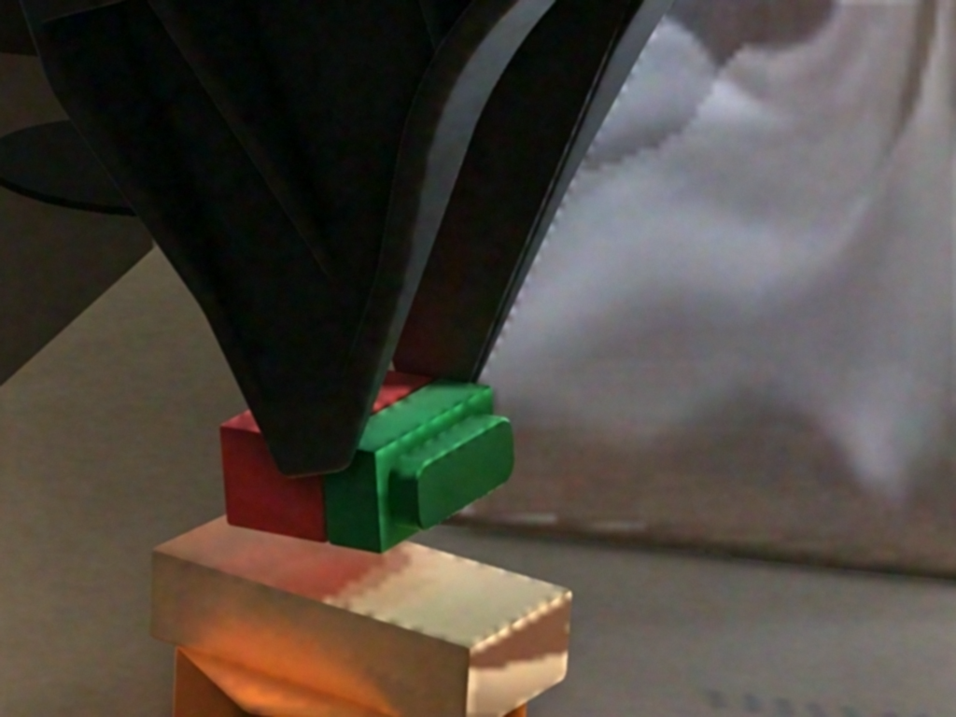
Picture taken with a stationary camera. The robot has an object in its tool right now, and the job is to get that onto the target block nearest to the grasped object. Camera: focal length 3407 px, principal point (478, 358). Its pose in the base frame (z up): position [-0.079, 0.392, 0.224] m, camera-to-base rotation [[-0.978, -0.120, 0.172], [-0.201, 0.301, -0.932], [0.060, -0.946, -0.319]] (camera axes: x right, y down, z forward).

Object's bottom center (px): (363, 505)
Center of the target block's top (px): (360, 567)
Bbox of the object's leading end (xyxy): [225, 458, 499, 556]
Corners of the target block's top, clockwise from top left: (147, 547), (260, 494), (576, 587), (471, 647)
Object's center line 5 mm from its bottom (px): (361, 474)
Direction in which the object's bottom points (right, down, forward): [0.05, 0.95, 0.32]
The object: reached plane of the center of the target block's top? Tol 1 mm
No
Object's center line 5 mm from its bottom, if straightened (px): (365, 474)
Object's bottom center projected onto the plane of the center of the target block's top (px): (360, 569)
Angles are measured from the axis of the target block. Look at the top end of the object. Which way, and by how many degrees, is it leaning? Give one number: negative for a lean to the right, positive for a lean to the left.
+6°
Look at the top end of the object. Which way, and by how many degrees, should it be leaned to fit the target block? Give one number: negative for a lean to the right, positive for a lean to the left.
-6°
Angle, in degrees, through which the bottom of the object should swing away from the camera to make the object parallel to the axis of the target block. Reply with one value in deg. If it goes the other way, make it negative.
0
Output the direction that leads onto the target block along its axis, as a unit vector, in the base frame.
[0.00, 0.00, -1.00]
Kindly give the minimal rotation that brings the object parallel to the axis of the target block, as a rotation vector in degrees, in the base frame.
[1, -6, 0]
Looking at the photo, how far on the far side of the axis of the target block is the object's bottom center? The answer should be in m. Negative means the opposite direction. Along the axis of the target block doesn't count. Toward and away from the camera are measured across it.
-0.0009
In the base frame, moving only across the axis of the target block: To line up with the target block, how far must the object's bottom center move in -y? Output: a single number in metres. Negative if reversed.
0.0009
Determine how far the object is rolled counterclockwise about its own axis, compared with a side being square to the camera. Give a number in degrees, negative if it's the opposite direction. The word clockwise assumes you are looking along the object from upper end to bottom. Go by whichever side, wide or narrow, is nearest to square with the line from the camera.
-36
